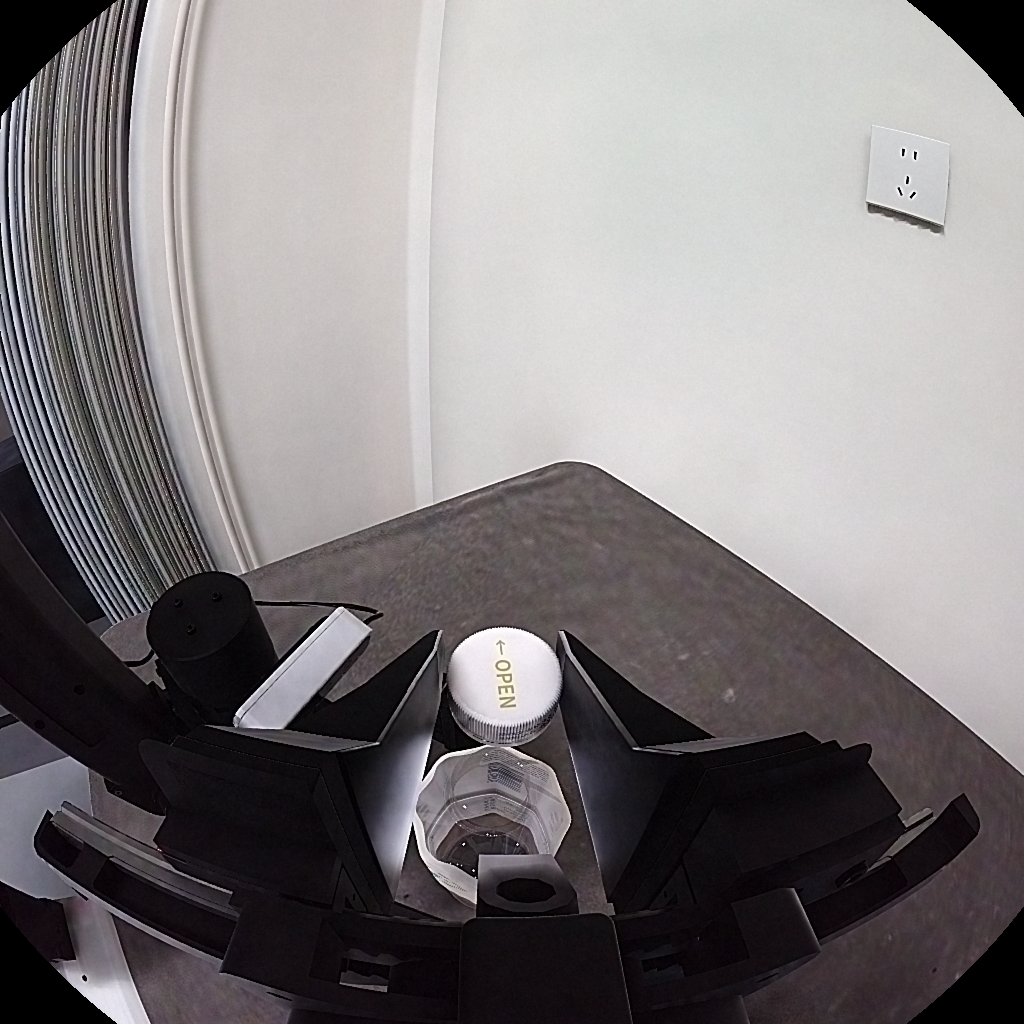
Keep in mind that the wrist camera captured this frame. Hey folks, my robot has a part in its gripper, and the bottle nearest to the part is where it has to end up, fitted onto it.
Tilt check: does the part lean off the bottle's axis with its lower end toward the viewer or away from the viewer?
Away

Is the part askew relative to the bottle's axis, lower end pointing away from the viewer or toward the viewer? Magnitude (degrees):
Away, 4°

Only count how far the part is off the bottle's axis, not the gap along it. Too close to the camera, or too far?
Too far.

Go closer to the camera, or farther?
Closer.
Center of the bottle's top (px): (490, 780)
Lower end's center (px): (502, 698)
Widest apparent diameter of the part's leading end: 107 px
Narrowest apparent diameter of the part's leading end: 93 px
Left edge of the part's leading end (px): (449, 695)
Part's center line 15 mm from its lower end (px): (505, 672)
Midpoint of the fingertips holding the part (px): (503, 644)
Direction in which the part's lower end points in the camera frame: [-0.06, 0.77, 0.64]
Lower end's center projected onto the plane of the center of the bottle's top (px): (500, 738)
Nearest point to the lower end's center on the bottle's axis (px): (491, 746)
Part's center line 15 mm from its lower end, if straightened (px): (504, 668)
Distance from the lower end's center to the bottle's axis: 15.4 mm
